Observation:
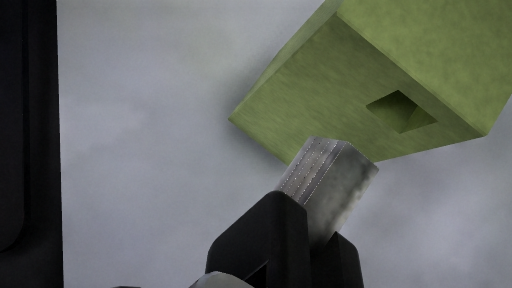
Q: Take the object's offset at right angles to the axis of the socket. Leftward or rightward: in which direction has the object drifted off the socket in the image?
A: Leftward
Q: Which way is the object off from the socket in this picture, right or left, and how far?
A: Left, 5.4 mm
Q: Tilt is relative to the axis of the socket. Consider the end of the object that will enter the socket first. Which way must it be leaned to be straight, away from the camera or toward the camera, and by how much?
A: Away from the camera, 5°
